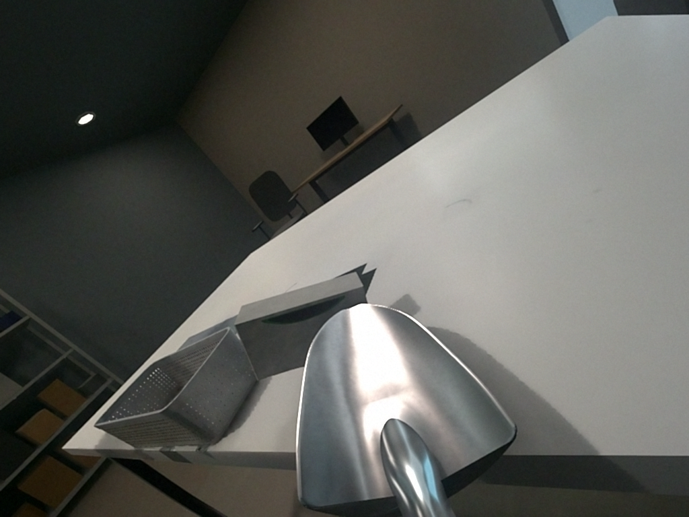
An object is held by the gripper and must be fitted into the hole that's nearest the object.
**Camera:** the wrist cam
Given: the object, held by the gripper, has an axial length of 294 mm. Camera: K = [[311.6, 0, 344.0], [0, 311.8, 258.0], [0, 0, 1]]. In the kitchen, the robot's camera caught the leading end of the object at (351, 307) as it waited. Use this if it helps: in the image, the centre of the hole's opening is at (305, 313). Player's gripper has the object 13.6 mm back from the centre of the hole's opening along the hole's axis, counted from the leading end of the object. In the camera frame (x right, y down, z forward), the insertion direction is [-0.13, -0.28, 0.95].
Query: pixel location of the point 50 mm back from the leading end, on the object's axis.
(366, 347)

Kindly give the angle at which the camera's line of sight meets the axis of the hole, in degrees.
26°

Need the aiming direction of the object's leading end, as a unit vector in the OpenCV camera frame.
[-0.15, -0.30, 0.94]

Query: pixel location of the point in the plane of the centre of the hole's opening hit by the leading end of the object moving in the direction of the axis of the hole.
(348, 299)

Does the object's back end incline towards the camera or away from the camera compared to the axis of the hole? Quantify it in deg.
Away, 2°

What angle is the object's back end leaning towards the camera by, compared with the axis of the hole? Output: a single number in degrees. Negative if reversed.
-2

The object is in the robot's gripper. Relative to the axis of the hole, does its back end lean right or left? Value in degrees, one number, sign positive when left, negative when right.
-1

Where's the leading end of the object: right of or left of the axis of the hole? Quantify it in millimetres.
Right, 33.5 mm

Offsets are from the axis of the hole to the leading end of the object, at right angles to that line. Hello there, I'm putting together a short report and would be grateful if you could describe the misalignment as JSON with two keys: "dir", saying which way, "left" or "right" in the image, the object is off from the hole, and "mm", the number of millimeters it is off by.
{"dir": "right", "mm": 33.5}

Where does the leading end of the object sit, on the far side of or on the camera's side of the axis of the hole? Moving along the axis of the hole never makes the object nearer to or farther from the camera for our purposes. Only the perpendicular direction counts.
Camera's side

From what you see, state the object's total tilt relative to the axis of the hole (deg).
2°
